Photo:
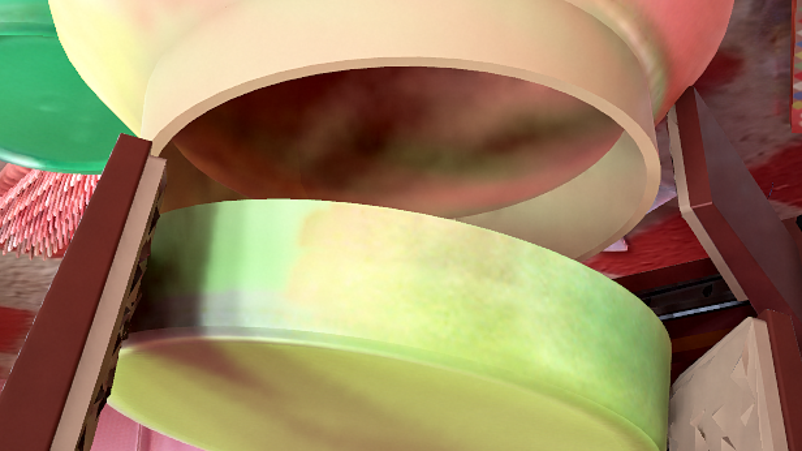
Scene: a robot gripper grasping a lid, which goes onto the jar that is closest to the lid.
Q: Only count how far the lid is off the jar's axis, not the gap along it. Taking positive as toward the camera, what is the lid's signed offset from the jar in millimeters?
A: -8.1 mm

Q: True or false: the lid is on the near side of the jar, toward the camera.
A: False

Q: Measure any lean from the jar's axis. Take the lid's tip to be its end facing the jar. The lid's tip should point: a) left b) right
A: a

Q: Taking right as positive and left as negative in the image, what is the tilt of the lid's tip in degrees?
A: 10°

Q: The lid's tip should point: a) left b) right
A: a

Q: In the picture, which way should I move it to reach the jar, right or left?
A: right

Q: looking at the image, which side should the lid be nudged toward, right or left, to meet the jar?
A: right

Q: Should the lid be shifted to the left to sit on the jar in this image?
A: No
